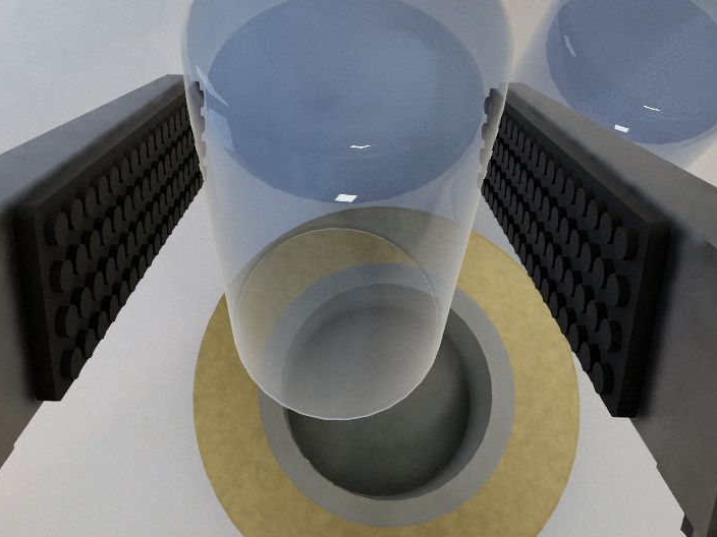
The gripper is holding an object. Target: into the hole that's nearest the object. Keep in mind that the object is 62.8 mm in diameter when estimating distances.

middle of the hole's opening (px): (386, 386)
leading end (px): (337, 316)
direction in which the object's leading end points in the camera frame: [0.00, 0.52, 0.85]
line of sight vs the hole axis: 8°
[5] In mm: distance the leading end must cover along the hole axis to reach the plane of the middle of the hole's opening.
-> Unclear from nearly end-on: probably 0 to 11 mm. A look from the side would help.
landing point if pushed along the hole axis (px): (336, 321)
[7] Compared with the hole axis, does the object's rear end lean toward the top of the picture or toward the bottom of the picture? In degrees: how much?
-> up, 11°
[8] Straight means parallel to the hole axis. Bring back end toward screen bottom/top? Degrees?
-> Toward screen bottom, 11°
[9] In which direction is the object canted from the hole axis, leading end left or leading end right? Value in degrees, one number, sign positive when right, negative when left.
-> 0
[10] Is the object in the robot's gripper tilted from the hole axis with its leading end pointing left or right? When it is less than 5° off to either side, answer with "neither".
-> neither
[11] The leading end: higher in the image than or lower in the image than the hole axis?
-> higher
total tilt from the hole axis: 11°
